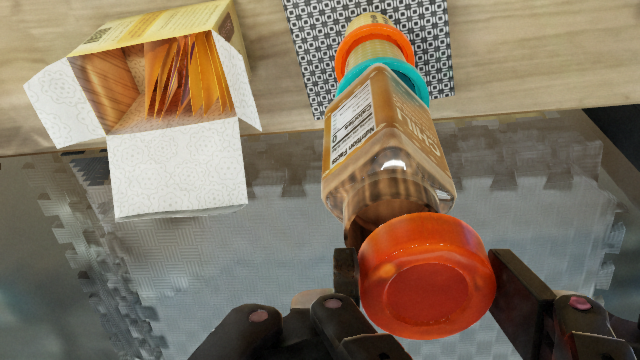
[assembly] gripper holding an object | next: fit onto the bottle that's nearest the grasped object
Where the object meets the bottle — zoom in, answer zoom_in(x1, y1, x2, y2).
zoom_in(280, 100, 540, 360)
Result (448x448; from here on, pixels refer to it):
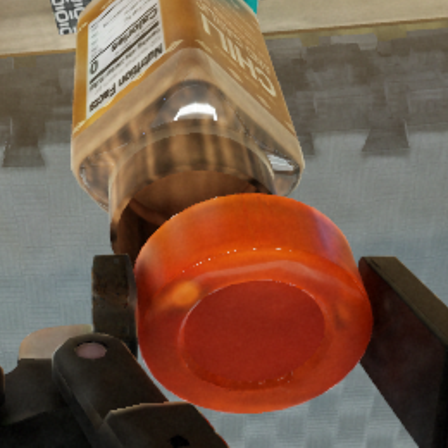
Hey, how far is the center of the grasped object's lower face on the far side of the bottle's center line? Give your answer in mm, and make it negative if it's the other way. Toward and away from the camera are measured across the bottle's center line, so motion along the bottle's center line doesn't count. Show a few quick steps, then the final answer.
Leading end at [241, 281], bottle at [196, 235]
Gap along the axis ≈ 12.9 mm
Pushed straight on, it lands at [233, 239]
Its miss has a component of 9.3 px away from the camera
Scale that way ≈ 3.53 px/mm
Offset = 9.3 / 3.53 = 2.6 mm
Answer: 2.6
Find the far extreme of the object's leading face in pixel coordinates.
[253, 358]
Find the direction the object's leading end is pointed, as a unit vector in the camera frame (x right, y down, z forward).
[0.01, -0.54, 0.84]
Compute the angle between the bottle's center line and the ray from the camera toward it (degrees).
41
